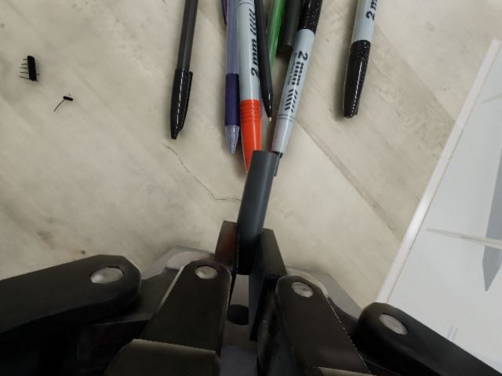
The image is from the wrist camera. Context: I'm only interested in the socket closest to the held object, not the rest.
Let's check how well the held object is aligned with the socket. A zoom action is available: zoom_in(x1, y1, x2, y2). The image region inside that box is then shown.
zoom_in(160, 166, 370, 376)
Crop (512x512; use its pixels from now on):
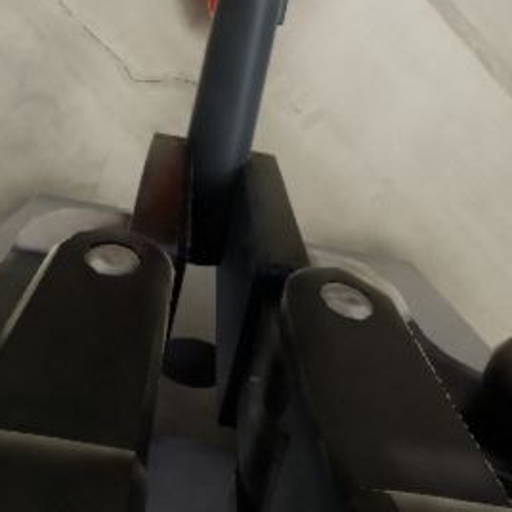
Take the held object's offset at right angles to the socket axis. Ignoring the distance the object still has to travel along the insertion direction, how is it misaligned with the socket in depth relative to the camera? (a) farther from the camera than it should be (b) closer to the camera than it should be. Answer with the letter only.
a
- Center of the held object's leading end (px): [195, 252]
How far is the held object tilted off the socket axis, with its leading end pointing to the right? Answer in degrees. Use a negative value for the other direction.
-1
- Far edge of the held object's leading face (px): [198, 240]
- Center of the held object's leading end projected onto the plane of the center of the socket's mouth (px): [179, 339]
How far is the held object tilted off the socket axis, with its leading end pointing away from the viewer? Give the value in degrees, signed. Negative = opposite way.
-1
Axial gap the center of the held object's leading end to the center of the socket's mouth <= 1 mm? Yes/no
No
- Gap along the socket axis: 0.0153 m
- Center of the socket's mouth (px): [193, 360]
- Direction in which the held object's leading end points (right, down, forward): [-0.21, 0.98, 0.00]
